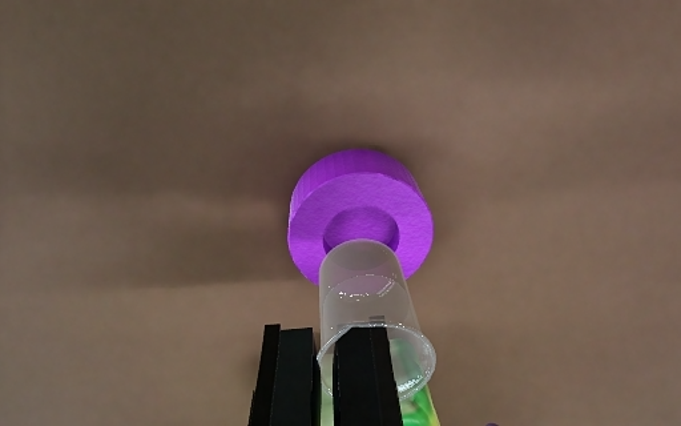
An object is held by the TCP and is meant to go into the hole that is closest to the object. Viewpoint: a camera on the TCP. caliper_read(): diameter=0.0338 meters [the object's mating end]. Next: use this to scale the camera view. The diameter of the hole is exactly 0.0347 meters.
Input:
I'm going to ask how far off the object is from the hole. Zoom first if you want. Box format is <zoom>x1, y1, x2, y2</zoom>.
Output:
<zoom>270, 180, 440, 350</zoom>
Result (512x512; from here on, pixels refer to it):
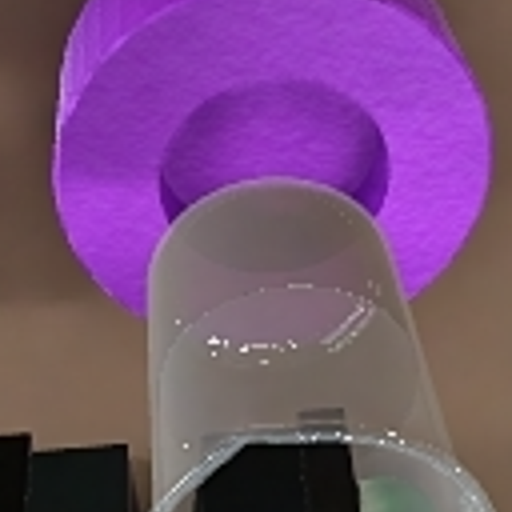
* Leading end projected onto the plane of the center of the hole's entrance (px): (257, 196)
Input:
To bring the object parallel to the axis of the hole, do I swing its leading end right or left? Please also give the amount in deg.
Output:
Right, 0.1°
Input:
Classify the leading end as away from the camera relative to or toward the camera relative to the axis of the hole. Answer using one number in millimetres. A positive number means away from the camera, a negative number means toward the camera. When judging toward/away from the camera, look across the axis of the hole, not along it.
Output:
2.3
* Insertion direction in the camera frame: [-0.06, -0.50, 0.87]
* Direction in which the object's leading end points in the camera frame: [-0.06, -0.50, 0.86]
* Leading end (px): (268, 268)
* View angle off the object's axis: 38.2°
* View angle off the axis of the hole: 34.0°
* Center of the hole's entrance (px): (274, 180)
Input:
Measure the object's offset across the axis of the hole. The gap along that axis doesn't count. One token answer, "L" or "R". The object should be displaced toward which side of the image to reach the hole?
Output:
R
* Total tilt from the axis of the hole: 0.5°
